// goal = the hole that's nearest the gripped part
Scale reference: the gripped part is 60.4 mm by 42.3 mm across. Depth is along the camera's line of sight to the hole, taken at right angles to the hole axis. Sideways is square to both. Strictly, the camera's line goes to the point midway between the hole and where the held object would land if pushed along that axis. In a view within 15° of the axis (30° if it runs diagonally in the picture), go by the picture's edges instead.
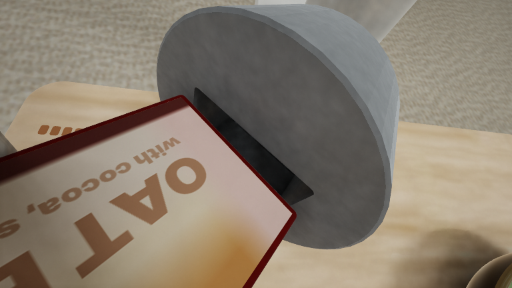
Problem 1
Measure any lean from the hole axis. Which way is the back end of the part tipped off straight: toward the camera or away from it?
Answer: The back end is tipped away from the camera.
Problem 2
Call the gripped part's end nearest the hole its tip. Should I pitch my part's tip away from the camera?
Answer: Yes.
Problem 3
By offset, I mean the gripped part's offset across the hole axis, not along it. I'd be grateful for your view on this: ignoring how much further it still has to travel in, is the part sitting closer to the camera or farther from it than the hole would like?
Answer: closer
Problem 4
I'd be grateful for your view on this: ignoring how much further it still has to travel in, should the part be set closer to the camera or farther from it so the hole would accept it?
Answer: farther
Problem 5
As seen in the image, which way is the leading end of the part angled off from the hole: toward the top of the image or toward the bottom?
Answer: bottom
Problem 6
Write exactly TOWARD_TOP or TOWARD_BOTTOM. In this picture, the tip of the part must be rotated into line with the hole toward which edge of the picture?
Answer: TOWARD_TOP
